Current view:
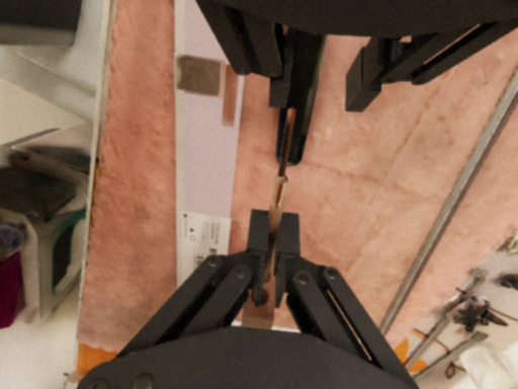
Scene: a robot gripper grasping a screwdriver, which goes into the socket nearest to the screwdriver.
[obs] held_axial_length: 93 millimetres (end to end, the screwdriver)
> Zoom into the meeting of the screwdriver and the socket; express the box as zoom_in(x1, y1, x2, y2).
zoom_in(200, 250, 310, 360)
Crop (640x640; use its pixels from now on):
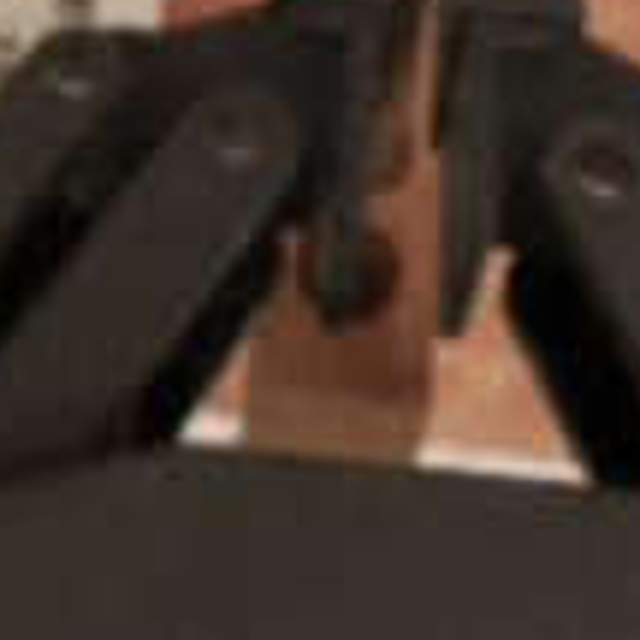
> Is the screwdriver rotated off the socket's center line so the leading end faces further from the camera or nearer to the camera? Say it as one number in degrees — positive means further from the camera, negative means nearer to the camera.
0
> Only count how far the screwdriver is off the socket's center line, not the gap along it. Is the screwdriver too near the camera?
Yes
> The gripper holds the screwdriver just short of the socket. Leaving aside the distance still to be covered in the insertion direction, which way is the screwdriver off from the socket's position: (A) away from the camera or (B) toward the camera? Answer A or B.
B
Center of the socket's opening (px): (348, 268)
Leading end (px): (373, 156)
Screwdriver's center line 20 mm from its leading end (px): (396, 30)
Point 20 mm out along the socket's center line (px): (365, 172)
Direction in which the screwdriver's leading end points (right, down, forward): [-0.08, 0.72, 0.69]
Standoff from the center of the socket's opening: 2.89 cm
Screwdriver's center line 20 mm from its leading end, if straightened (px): (396, 30)
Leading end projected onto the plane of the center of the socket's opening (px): (347, 298)
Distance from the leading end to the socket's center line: 0.33 cm
